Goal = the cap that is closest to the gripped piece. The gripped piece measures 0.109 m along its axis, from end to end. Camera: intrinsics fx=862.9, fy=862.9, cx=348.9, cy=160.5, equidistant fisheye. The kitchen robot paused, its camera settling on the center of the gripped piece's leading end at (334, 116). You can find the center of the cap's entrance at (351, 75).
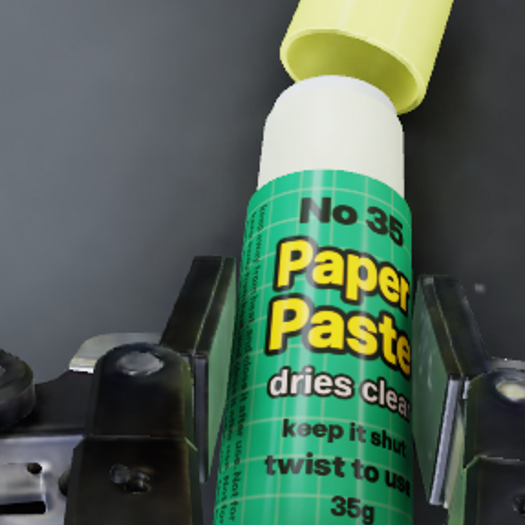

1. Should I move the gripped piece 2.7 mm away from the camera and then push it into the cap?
Not yet. That move goes the wrong way. Swing the gripped piece's rear end 13° left and 16° away from the camera, pivoting on its leading end. Shift the gripped piece 2.7 mm toward the camera. Then guide it straight in.
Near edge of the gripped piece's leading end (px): (346, 74)
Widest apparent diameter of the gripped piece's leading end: 125 px
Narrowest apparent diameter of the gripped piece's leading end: 82 px
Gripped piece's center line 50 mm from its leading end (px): (322, 345)
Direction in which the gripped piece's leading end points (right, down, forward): [0.03, -0.79, 0.62]
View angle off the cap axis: 60°
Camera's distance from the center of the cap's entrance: 17.3 cm
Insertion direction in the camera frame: [0.30, -0.86, 0.41]
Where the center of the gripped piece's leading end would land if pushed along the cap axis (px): (347, 80)
